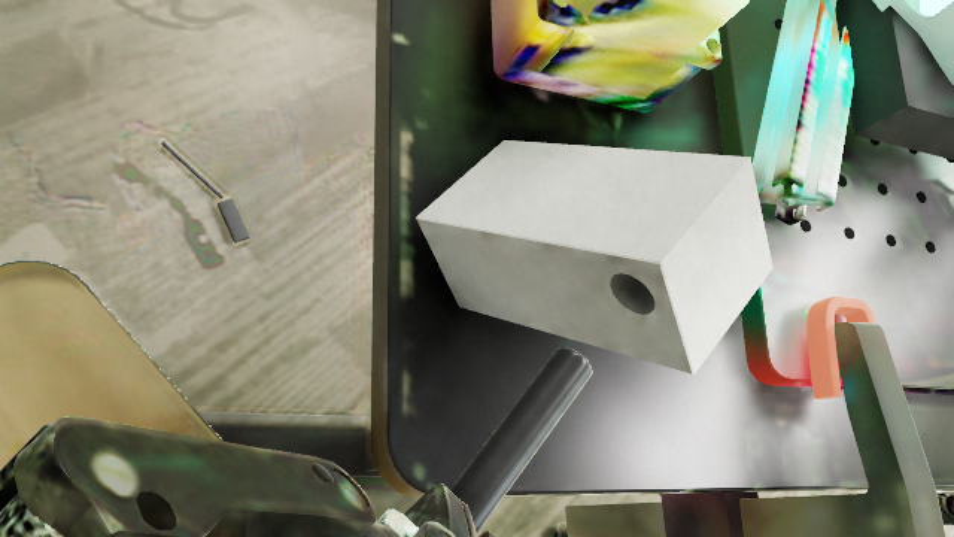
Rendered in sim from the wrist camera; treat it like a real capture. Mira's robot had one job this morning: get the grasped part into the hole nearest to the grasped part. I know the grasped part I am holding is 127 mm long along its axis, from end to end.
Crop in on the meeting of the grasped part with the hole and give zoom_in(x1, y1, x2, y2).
zoom_in(360, 187, 710, 537)
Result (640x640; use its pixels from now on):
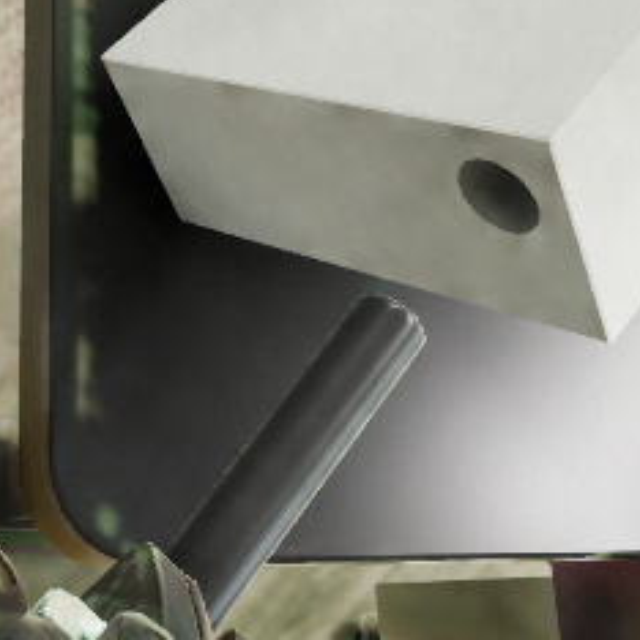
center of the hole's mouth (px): [498, 196]
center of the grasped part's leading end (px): [396, 313]
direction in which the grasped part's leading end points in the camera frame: [0.59, -0.70, 0.40]
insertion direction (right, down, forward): [0.63, -0.61, 0.48]
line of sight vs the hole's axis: 55°
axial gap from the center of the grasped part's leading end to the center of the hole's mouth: 29 mm
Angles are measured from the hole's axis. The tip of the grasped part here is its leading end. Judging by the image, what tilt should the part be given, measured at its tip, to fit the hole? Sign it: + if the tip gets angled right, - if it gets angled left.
4°
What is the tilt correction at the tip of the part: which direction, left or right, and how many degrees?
Right, 4°
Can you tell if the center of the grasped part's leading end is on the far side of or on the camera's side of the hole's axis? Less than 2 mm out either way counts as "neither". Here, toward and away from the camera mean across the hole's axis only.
camera's side
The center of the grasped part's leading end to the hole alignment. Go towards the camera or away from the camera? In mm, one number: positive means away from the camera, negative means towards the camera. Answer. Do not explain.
6
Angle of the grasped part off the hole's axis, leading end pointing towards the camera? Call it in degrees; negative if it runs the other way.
6
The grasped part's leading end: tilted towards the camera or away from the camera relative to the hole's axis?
towards
